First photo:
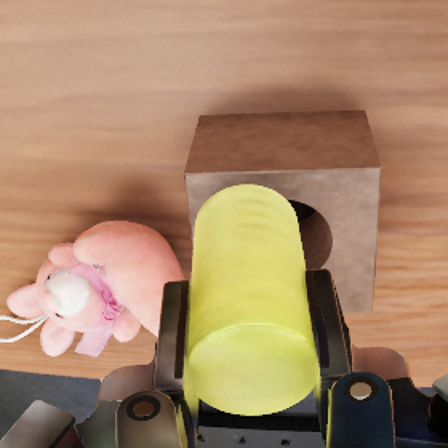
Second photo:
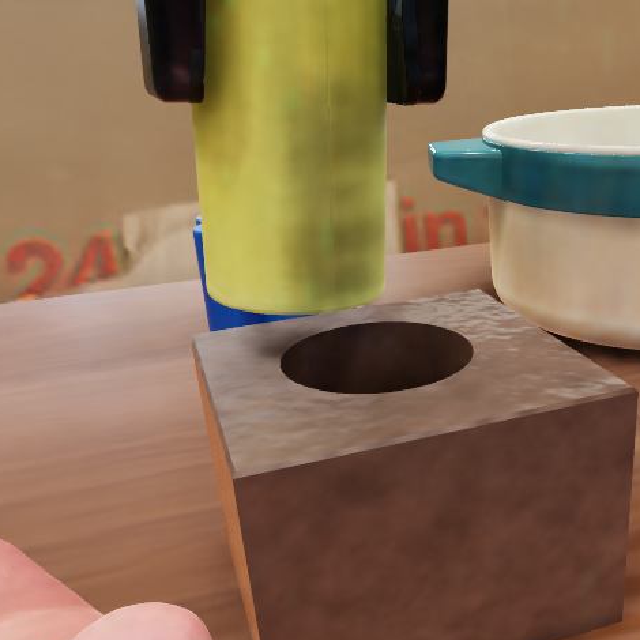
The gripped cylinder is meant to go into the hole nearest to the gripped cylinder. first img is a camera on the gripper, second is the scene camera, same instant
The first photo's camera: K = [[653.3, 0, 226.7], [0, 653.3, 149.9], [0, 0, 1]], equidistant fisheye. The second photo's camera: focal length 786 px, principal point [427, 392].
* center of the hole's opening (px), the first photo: [281, 243]
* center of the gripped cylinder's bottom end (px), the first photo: [246, 227]
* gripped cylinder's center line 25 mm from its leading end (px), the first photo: [249, 281]
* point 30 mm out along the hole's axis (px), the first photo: [280, 305]
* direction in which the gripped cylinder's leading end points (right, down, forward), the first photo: [0.00, -0.46, 0.89]
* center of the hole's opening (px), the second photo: [377, 353]
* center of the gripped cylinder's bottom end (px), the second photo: [297, 289]
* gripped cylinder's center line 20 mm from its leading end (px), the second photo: [293, 169]
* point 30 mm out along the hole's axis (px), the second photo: [362, 168]
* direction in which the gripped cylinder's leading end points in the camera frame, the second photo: [-0.03, 0.92, 0.39]
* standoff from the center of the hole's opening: 9.2 mm
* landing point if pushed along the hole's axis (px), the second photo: [303, 340]
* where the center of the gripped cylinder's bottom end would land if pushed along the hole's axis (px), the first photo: [248, 210]
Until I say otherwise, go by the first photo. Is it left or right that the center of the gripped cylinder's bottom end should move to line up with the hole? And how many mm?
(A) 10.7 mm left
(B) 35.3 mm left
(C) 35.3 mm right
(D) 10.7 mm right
D
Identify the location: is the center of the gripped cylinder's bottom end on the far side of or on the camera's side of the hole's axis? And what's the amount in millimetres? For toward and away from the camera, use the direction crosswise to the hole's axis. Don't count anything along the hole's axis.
11.3 mm to the camera's side
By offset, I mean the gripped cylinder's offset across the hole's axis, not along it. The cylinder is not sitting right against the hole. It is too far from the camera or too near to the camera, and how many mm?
Too near to the camera, by 11.3 mm.
